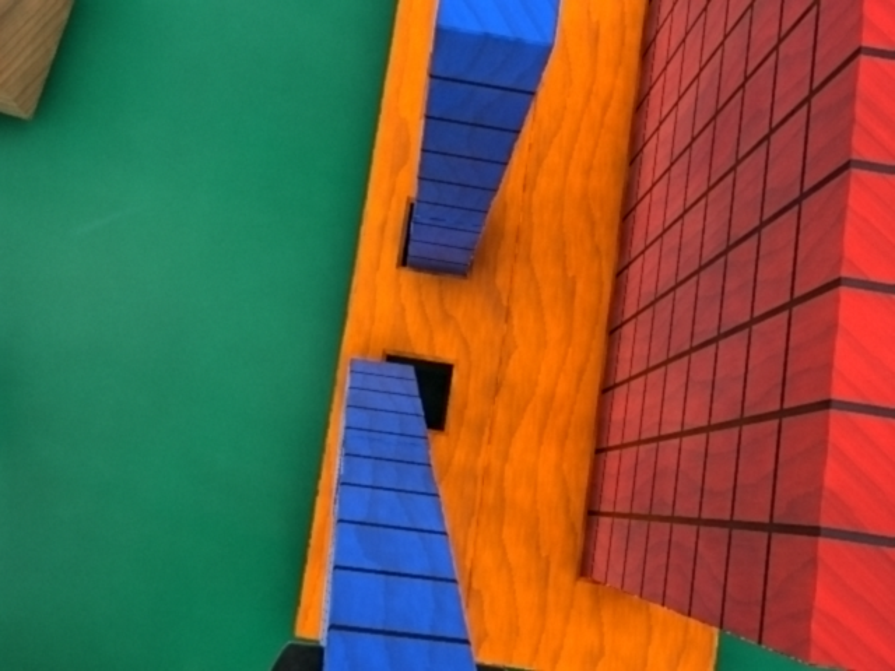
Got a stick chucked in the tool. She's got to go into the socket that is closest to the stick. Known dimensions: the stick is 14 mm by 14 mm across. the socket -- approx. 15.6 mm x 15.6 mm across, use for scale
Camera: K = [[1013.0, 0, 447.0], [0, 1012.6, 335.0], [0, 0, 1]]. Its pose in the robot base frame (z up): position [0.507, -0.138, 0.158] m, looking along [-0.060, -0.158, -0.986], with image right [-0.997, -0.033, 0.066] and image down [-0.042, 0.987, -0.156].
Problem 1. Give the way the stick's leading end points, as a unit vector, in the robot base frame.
[0.03, -0.33, -0.94]
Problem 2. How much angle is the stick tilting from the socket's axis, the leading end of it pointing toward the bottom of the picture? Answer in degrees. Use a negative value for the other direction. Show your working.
Leading end at (377, 392)
50 mm back along its center line: (380, 462)
If it were straight, that would be at (376, 362)
The difference has a component of 97.8 px toward the bottom of the picture
At about 5.84 px/mm, that's 97.8 / 5.84 = 16.7 mm
Its top leans asin(16.7 / 50) = 20° that way, so its leading end points toward the top of the picture
Final answer: -20
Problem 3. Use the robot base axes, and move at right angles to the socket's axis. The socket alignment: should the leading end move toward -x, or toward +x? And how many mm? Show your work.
Move to the right ≈ 8.5 mm, along [-1.00, -0.03, 0.00]
Move toward the bottom of the picture ≈ -0.5 mm, along [-0.03, 1.00, 0.00]
x: 8.5 × -1.0 + -0.5 × -0.03 = -8.5 mm
Final answer: -x, 8.5 mm
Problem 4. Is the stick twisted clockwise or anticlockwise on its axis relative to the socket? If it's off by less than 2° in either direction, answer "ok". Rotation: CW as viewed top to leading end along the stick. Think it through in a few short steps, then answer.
Across its leading end, its midline runs from (345, 388) to (409, 396)
Matched to the socket, that would run from (345, 387) to (409, 396)
So it's rolled about 1° anticlockwise
Final answer: ok
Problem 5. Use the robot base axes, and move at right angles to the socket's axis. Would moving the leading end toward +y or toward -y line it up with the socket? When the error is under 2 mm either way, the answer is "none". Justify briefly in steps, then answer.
Move to the right ≈ 8.5 mm, along [-1.00, -0.03, 0.00]
Move toward the bottom of the picture ≈ -0.5 mm, along [-0.03, 1.00, 0.00]
y: 8.5 × -0.03 + -0.5 × 1.0 = -0.8 mm
Final answer: none
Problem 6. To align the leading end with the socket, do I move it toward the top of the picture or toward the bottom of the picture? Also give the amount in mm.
Up, 0.5 mm
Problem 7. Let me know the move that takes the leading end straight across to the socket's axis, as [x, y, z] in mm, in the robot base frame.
[-8.5, -0.8, 0.0]
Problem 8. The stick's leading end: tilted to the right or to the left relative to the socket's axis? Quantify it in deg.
Left, 1°
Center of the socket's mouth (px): (415, 392)
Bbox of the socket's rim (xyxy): [373, 350, 456, 433]
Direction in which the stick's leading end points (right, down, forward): [-0.08, -0.18, 0.98]
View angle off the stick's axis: 14°
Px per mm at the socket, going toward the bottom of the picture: 4.4
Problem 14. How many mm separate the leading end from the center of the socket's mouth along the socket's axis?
Can't tell exactly from nearly end-on: probably 0 to 17 mm. A look from the side would help.
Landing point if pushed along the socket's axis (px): (377, 394)
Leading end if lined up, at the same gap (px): (416, 390)
